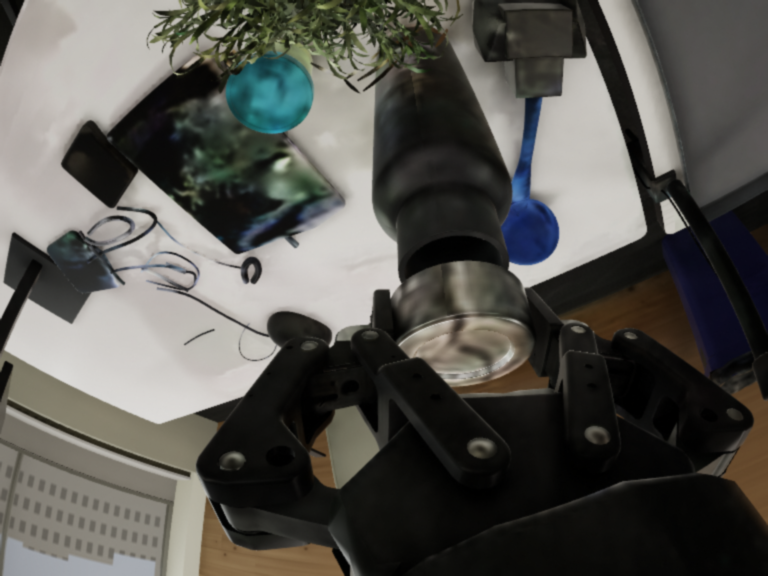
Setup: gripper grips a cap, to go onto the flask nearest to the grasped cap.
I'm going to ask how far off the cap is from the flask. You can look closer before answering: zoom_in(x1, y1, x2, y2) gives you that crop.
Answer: zoom_in(330, 180, 540, 390)
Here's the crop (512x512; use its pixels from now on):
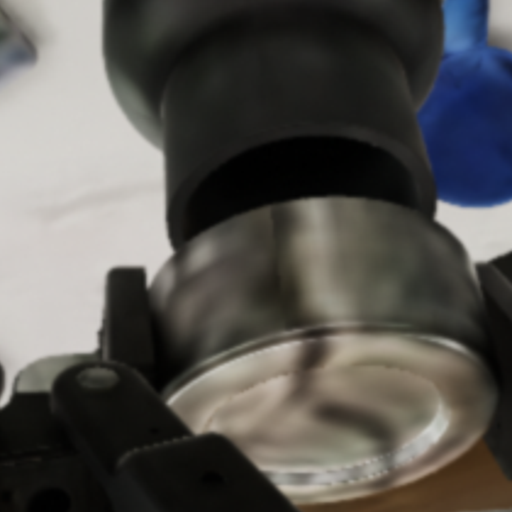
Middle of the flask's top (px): (303, 222)
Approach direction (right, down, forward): [-0.01, -0.79, 0.61]
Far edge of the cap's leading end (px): (322, 392)
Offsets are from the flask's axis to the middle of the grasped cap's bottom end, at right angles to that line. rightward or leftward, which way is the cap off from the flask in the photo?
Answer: leftward
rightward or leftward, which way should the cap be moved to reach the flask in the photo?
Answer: rightward
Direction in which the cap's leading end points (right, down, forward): [-0.01, -0.78, 0.62]
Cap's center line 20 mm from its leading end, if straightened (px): (324, 413)
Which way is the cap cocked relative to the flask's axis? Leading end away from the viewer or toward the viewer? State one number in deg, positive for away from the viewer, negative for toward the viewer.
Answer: 1
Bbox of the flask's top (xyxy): [166, 123, 438, 302]
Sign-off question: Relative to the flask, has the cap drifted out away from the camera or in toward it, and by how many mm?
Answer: Out away from the camera, 2.2 mm
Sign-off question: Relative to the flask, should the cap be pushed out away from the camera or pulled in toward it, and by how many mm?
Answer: In toward the camera, 2.2 mm
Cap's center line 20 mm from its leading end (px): (325, 413)
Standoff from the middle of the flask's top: 16.7 mm
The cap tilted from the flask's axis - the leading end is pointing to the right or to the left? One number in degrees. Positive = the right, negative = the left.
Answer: 0
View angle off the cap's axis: 55 deg
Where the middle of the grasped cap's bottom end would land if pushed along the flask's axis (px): (299, 231)
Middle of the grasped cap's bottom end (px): (310, 308)
